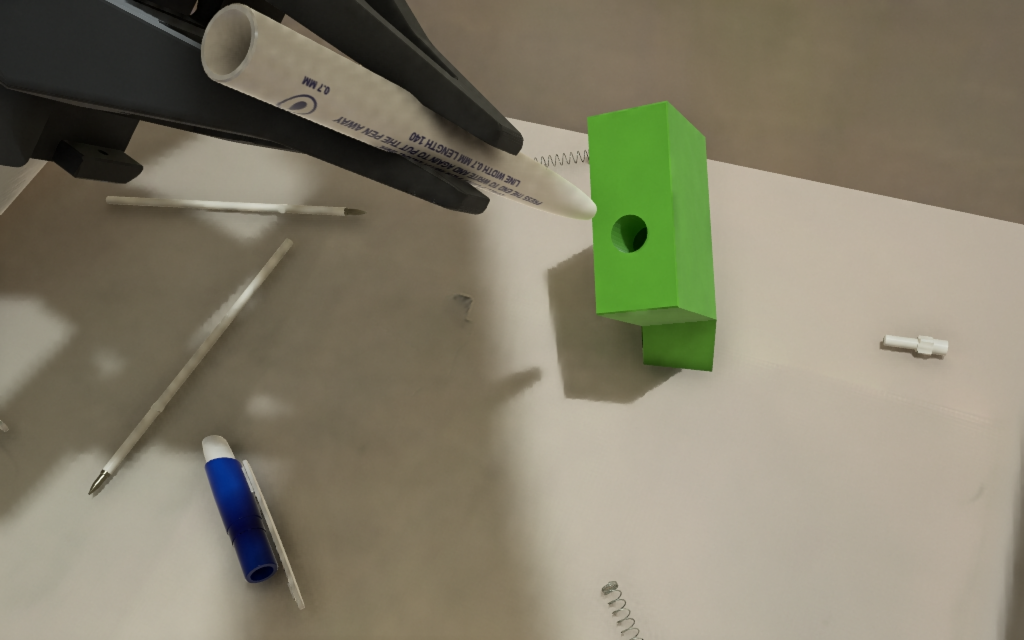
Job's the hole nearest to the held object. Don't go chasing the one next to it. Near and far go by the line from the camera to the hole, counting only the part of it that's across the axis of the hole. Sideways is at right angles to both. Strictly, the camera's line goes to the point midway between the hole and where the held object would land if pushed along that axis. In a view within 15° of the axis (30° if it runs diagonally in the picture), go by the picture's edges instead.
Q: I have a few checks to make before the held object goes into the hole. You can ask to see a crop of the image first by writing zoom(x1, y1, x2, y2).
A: zoom(530, 130, 690, 290)
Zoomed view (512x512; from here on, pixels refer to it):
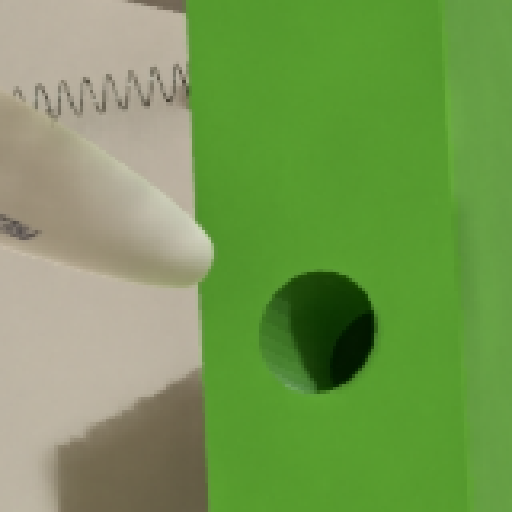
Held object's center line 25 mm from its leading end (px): [16, 178]
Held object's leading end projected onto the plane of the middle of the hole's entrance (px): [302, 315]
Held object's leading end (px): [186, 258]
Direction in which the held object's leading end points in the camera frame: [0.51, 0.10, 0.86]
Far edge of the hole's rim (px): [266, 306]
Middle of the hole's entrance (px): [317, 331]
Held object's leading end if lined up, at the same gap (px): [202, 275]
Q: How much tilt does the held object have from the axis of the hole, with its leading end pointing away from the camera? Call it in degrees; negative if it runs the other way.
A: -3
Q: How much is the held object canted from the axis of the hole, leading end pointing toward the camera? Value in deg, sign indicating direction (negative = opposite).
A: 3
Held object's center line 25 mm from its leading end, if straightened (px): [32, 181]
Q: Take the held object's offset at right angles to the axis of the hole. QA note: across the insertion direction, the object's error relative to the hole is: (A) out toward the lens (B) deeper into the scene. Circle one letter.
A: B
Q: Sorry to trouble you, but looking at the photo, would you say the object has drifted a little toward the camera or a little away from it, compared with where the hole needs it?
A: away
